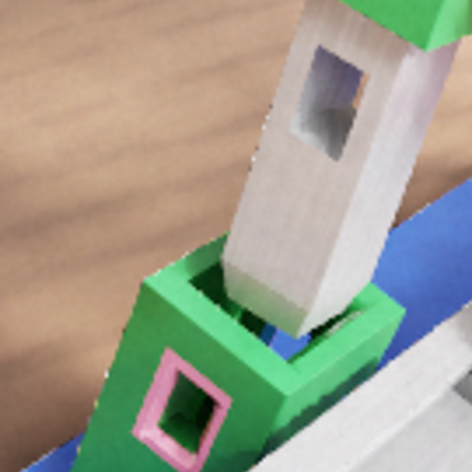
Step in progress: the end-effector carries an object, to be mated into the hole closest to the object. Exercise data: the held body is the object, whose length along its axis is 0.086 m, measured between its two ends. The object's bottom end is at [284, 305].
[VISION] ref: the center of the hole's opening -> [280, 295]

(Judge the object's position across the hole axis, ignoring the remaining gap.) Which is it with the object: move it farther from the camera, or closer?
Move it farther from the camera, 3.3 mm.

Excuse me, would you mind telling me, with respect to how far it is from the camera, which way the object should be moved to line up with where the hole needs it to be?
Farther from the camera

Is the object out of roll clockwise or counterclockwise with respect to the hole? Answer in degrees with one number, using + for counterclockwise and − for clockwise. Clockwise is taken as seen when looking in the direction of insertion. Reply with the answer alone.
1

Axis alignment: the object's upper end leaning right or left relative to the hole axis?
Left

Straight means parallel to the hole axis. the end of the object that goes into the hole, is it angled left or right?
right

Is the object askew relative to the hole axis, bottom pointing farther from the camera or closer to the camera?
Closer

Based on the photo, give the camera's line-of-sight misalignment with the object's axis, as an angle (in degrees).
57

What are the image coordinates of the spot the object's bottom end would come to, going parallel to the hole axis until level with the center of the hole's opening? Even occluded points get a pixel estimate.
[280, 314]
